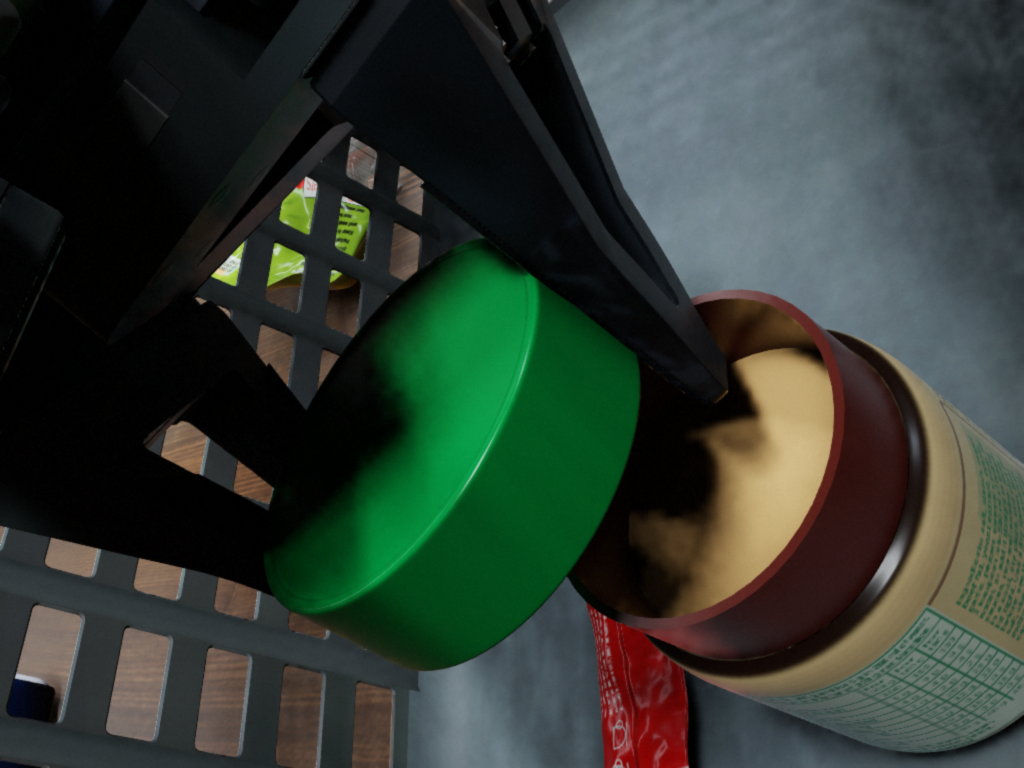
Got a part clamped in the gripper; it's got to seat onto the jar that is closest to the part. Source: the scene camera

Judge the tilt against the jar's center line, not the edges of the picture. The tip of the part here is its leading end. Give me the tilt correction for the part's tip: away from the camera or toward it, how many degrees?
Away from the camera, 6°
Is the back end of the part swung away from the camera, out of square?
Yes
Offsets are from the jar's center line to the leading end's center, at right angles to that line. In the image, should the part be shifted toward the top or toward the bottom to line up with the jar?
Toward the top
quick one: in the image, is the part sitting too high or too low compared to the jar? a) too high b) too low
b
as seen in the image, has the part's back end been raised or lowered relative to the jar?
it's been raised.
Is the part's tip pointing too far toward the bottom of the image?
Yes
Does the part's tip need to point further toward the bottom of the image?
No
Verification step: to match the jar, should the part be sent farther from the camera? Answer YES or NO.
NO
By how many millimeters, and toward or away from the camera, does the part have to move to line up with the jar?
14.5 mm toward the camera.
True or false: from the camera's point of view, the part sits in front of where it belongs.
False
